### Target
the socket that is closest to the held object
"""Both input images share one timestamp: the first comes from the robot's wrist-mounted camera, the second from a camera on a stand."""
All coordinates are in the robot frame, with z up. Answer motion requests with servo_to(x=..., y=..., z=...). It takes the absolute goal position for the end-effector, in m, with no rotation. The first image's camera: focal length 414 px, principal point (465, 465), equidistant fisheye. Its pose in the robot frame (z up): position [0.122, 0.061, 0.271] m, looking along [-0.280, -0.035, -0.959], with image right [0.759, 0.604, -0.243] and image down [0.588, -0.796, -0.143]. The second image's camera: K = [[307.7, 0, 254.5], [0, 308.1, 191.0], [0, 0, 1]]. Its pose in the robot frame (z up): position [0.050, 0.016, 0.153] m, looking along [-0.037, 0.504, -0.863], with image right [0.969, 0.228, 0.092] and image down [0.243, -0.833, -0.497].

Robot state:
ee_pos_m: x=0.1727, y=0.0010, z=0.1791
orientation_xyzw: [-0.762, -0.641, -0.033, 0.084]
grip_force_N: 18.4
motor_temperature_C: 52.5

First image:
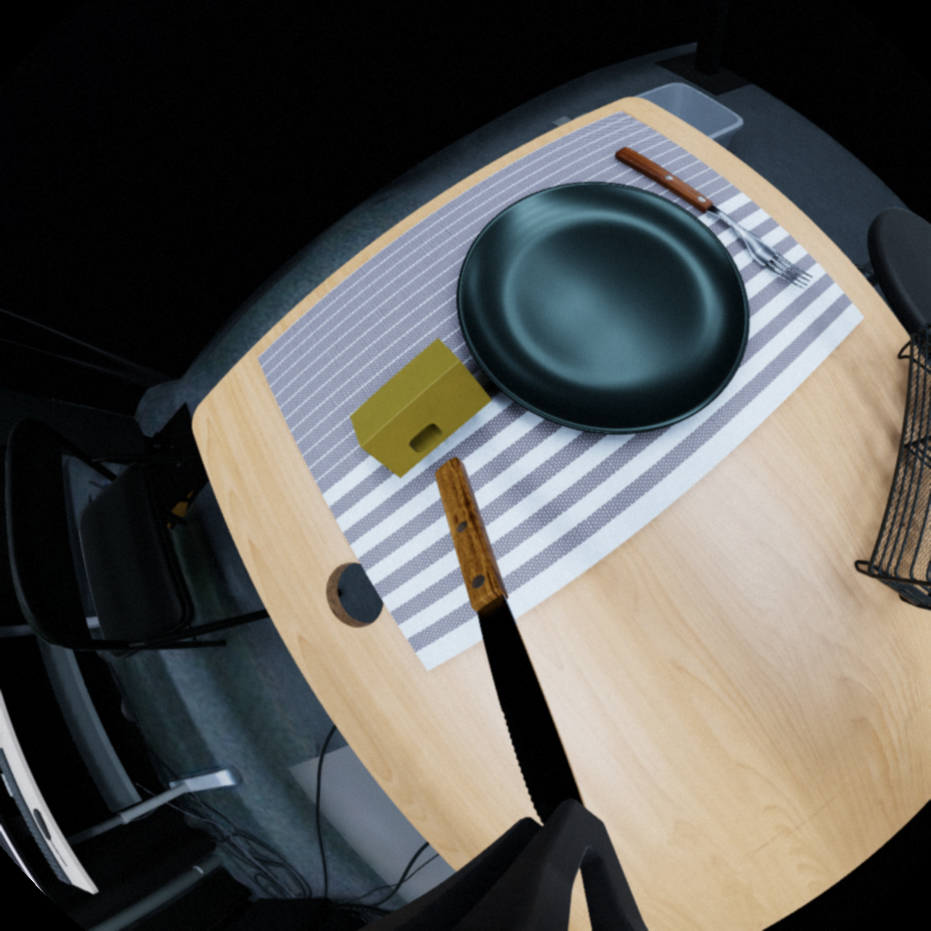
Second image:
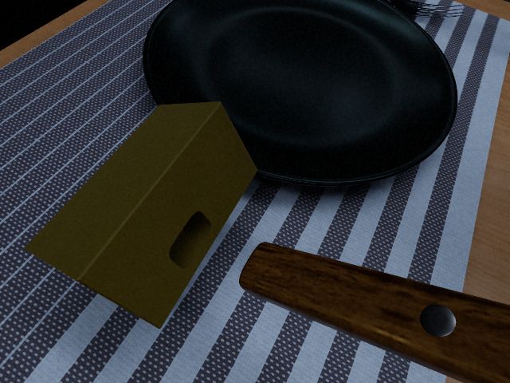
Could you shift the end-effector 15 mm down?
servo_to(x=0.1727, y=0.0010, z=0.1641)
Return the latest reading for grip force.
18.4 N
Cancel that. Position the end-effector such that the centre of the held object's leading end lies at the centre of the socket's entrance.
servo_to(x=0.1499, y=0.0056, z=0.1759)
